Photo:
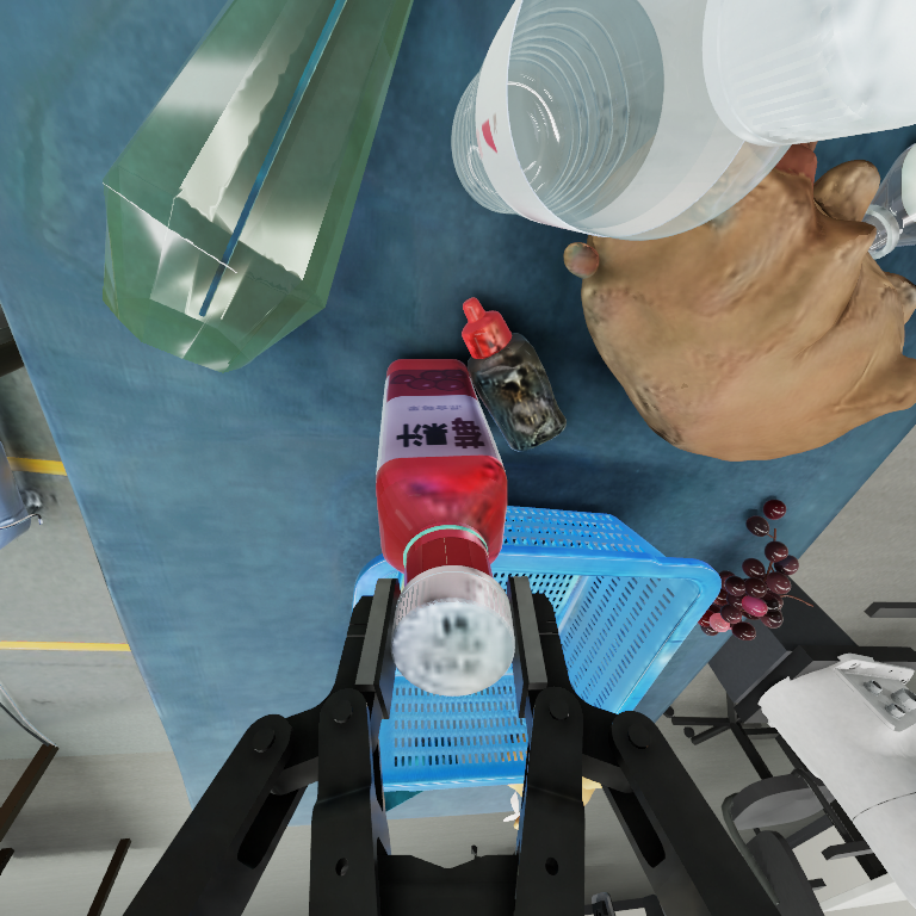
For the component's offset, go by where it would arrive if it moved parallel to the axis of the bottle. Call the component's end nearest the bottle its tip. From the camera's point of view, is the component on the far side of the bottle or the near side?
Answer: The near side
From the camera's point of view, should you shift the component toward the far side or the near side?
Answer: The far side
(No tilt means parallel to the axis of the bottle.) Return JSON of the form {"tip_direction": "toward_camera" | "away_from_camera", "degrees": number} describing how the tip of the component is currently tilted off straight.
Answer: {"tip_direction": "away_from_camera", "degrees": 13.8}
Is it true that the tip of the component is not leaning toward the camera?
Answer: Yes
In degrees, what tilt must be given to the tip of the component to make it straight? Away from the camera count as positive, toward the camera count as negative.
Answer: -13.8°
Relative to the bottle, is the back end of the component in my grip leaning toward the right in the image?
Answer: No
